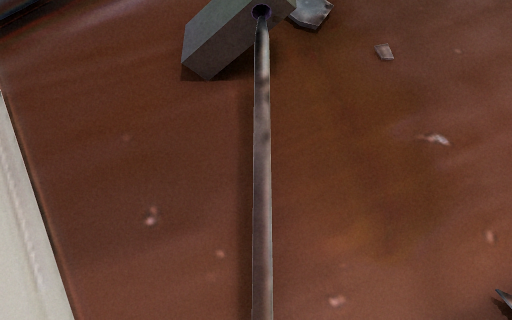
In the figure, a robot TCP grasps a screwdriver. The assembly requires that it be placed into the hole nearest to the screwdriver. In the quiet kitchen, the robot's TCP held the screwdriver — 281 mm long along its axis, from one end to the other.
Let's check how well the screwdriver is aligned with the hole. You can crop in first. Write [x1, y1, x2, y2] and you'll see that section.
[220, 0, 320, 100]
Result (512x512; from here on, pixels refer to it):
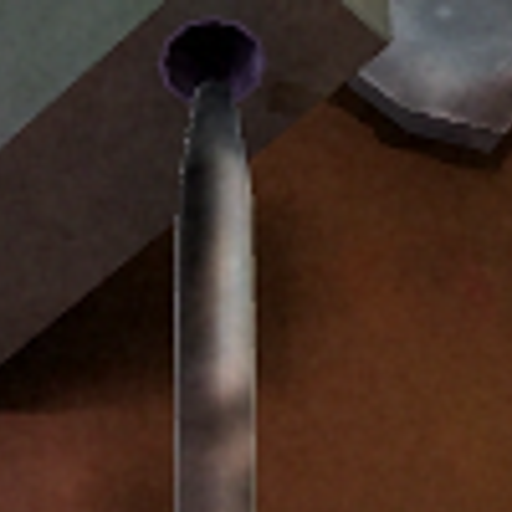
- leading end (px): [213, 93]
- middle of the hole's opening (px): [212, 63]
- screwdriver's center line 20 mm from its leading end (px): [219, 267]
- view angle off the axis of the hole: 35°
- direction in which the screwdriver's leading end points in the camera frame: [-0.02, -0.84, 0.55]
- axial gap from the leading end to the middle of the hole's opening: 3.7 mm
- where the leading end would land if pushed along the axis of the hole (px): [213, 67]

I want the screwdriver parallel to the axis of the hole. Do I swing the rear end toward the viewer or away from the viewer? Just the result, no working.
toward

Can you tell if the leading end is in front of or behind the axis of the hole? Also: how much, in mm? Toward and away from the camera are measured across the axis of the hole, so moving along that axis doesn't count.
0.4 mm behind
